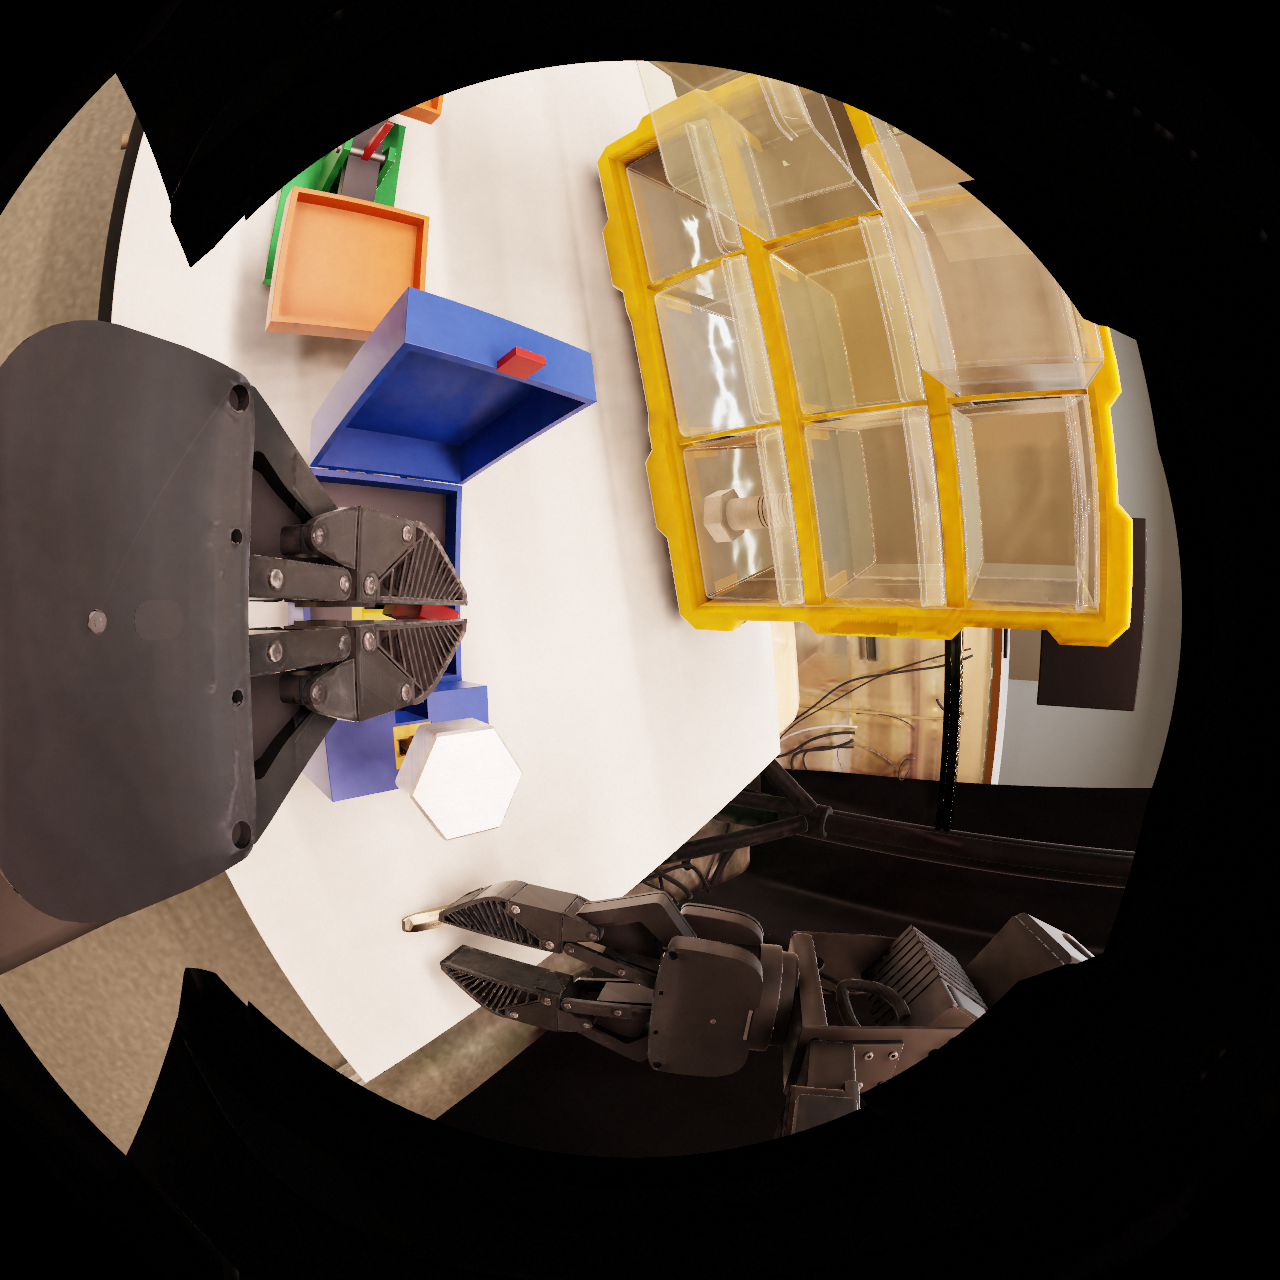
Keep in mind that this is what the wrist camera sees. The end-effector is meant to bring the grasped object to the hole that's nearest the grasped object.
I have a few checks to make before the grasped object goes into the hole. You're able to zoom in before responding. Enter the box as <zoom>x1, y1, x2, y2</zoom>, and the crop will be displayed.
<zoom>340, 550, 460, 670</zoom>
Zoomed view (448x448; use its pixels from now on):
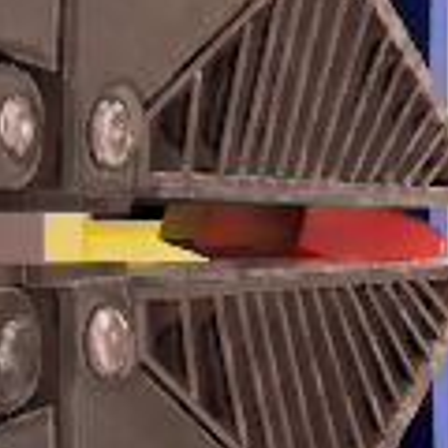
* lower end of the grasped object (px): [205, 237]
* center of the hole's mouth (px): [142, 196]
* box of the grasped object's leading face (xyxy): [155, 201, 253, 272]
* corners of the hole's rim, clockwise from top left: [87, 164], [197, 163], [197, 227], [87, 230]
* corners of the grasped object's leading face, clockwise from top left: [167, 201], [253, 235], [242, 272], [155, 239]
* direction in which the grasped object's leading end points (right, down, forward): [-0.75, -0.05, 0.66]
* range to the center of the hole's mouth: 25.2 cm
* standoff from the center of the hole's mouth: 19 mm
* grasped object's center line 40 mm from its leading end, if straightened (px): [372, 238]
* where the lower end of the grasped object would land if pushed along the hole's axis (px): [143, 237]
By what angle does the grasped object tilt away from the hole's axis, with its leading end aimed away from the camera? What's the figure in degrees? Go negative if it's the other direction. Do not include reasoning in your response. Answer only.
1
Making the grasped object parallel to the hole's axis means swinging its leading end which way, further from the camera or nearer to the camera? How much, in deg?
nearer, 1°
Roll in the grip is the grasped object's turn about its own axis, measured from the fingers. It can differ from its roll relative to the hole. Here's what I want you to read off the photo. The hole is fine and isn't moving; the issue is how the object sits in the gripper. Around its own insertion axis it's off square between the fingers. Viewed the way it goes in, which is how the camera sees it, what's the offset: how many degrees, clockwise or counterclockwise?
19 degrees clockwise
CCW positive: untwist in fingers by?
+19°
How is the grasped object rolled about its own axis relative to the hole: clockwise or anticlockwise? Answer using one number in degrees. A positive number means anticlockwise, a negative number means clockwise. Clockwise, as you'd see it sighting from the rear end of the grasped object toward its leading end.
-20
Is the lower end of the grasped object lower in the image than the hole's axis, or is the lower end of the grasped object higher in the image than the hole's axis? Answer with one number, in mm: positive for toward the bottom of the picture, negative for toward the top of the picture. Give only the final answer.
5
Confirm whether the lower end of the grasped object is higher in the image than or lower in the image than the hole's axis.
lower
